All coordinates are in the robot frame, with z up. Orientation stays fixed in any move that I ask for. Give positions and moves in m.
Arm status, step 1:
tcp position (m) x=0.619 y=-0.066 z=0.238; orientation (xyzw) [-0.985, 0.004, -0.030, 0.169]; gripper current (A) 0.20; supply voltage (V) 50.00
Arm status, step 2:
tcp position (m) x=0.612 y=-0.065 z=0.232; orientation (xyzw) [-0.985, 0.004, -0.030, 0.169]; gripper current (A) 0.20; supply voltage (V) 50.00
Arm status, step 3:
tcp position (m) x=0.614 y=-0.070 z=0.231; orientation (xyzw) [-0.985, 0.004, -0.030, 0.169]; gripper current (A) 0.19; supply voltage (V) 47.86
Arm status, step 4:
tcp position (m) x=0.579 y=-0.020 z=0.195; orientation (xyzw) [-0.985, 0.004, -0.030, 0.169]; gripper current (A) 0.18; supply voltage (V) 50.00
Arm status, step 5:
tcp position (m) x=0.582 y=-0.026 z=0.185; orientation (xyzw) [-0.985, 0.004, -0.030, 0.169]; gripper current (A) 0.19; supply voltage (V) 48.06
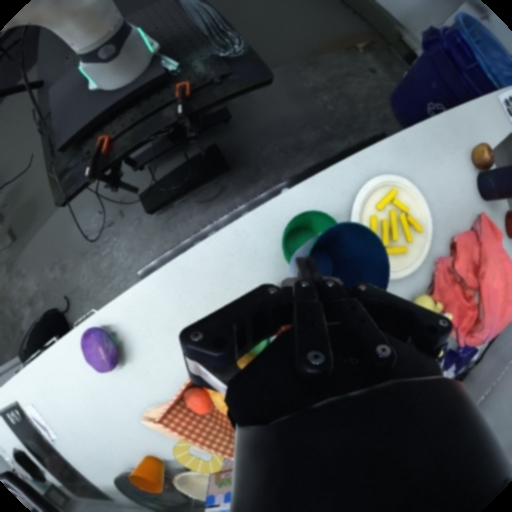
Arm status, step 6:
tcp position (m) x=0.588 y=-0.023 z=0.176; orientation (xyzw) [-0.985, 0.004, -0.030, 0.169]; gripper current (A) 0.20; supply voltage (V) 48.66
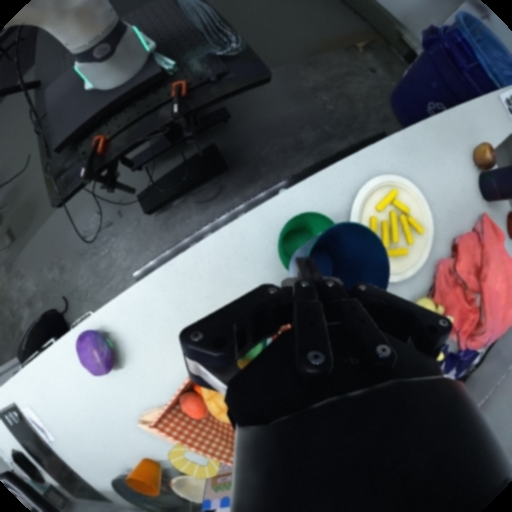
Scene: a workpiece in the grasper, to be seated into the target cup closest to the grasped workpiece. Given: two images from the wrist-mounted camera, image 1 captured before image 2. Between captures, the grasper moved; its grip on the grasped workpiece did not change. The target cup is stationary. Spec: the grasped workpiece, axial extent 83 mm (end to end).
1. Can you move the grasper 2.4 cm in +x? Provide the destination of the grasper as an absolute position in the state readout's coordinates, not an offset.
x=0.612 y=-0.023 z=0.176

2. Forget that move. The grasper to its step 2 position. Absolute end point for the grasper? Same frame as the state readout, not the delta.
x=0.612 y=-0.065 z=0.232
